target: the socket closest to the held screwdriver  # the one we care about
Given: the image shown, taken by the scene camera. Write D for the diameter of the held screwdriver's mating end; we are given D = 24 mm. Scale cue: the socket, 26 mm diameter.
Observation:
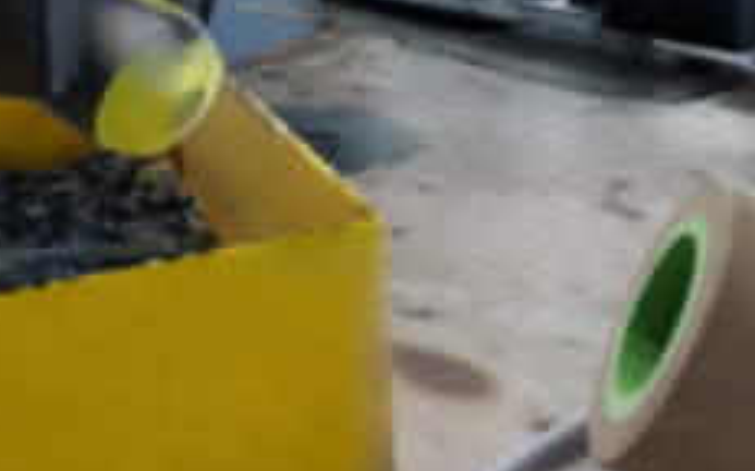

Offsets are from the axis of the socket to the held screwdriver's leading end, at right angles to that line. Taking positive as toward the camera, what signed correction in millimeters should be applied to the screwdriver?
+3 mm
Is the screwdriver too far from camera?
Yes
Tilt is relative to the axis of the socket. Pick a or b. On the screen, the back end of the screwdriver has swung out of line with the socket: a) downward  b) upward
b
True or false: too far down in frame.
True
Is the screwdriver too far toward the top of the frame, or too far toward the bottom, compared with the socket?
Too far toward the bottom
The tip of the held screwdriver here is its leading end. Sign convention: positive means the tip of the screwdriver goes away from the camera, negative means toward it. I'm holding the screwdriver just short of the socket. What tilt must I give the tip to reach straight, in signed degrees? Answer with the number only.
9
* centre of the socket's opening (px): (654, 314)
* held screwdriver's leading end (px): (187, 108)
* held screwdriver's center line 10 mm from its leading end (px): (135, 73)
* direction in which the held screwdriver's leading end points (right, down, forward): [0.83, 0.53, -0.16]
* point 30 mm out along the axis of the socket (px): (470, 227)
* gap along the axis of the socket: 76 mm
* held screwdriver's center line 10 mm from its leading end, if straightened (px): (126, 80)
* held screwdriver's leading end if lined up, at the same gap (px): (187, 94)
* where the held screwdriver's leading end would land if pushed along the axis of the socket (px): (644, 323)
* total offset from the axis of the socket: 4 mm
